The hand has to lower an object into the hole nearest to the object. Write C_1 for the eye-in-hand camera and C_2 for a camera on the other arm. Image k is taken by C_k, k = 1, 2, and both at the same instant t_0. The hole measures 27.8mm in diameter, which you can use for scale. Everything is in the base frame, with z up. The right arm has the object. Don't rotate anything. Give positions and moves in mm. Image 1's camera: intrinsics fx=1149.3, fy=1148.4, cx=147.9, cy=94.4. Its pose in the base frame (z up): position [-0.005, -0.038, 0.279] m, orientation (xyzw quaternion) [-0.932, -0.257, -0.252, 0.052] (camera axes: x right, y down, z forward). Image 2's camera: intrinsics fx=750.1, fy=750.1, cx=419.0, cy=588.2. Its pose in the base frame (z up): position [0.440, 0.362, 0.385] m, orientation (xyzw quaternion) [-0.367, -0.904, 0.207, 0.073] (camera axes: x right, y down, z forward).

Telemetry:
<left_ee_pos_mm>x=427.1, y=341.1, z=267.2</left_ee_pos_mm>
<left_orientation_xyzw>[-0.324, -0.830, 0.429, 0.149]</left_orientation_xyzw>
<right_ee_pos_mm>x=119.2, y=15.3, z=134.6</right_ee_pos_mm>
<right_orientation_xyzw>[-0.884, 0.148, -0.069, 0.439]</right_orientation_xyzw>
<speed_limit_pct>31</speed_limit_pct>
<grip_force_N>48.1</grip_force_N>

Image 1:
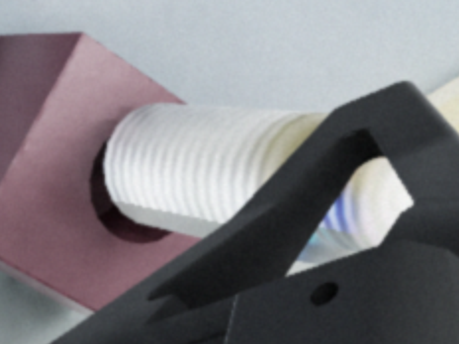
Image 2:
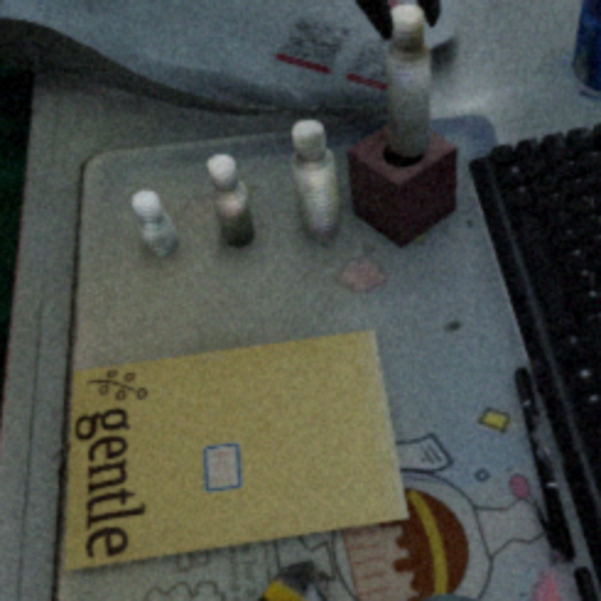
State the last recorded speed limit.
31%
